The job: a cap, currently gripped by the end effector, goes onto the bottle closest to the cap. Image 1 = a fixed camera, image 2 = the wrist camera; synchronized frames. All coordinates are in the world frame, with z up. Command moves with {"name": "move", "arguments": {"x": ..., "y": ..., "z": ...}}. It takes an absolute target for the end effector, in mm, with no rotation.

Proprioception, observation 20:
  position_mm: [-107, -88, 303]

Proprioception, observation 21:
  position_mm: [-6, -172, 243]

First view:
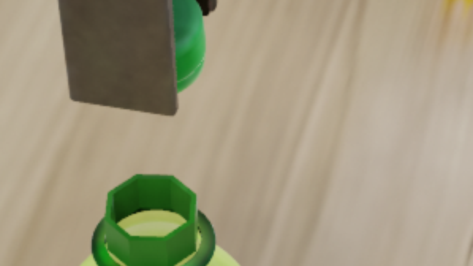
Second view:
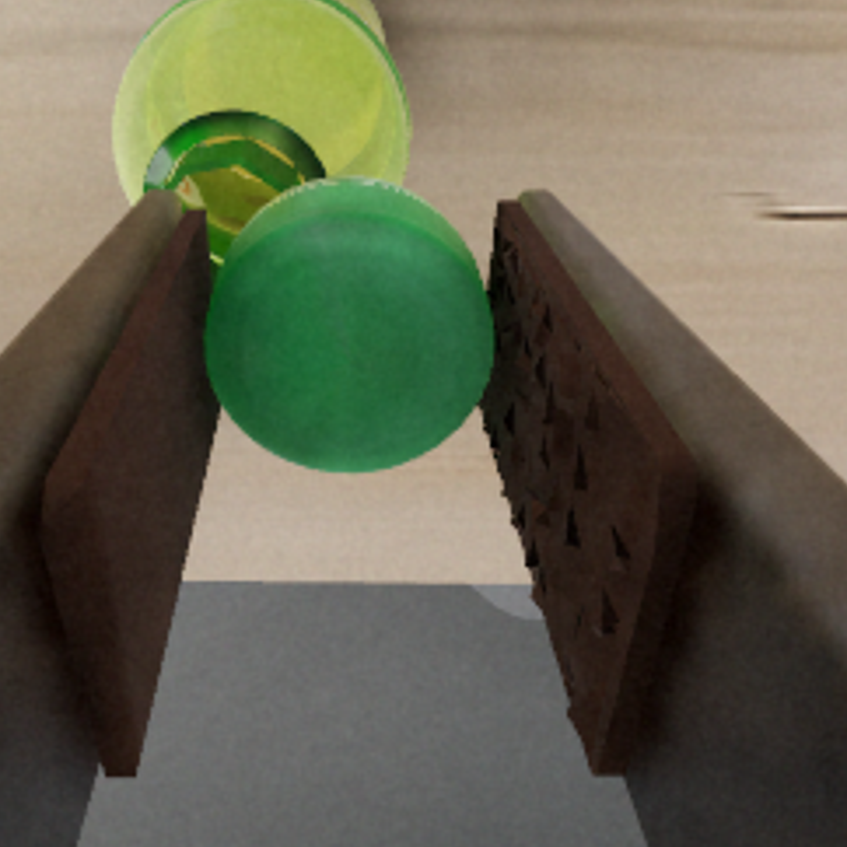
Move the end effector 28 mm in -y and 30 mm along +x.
{"name": "move", "arguments": {"x": 24, "y": -200, "z": 243}}
